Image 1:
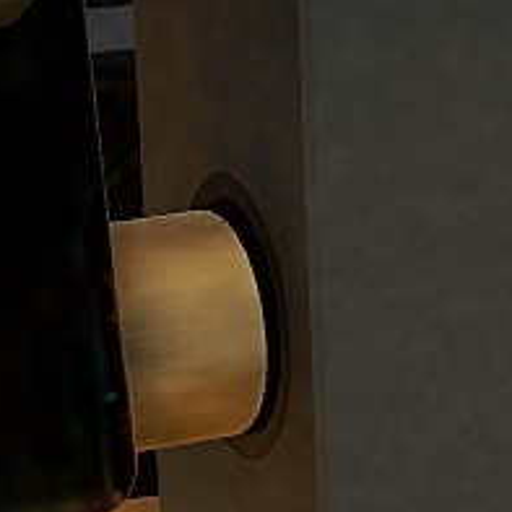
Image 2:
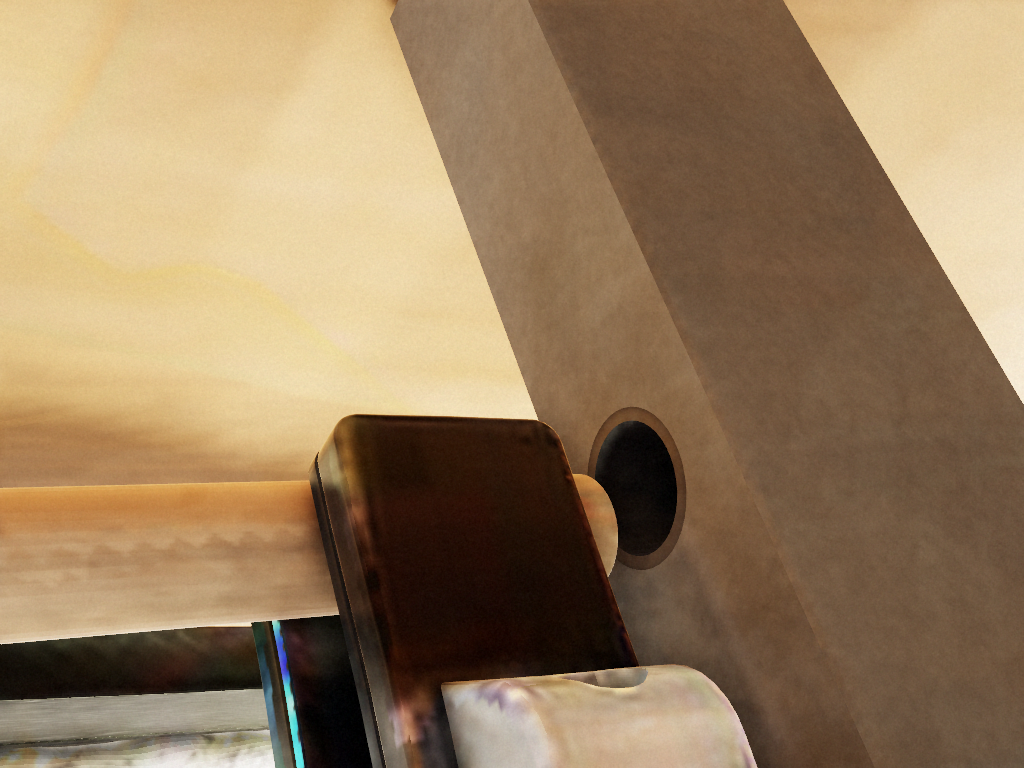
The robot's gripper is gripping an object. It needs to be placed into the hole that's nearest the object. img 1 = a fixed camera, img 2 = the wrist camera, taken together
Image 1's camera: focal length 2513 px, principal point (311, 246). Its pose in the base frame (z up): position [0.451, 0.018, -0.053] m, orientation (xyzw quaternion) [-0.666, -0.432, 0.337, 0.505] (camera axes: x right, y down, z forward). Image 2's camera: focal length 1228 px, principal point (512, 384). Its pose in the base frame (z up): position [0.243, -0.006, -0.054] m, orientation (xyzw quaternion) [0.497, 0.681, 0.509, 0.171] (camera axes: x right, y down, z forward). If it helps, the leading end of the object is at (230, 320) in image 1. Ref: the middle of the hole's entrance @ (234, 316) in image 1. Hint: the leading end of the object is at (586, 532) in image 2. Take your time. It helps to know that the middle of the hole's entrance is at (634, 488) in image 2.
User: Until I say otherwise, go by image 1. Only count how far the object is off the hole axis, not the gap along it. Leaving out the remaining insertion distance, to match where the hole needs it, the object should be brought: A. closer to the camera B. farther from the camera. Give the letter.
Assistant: B
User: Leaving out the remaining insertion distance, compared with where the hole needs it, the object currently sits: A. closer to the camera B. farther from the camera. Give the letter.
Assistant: A
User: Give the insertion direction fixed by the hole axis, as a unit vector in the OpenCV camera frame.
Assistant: [0.92, -0.12, 0.38]
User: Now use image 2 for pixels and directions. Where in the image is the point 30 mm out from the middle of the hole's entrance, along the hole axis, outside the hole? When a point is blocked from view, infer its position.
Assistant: (346, 508)
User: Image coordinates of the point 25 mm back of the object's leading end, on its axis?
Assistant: (352, 545)
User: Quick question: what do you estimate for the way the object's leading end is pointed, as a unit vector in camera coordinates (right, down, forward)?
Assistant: [0.85, 0.02, 0.53]
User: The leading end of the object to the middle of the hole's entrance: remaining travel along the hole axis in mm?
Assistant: 2.6 mm
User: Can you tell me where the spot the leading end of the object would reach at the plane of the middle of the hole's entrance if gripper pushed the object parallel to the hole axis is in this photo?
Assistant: (607, 530)
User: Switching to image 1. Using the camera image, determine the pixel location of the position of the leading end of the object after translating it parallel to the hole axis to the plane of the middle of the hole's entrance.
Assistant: (277, 314)
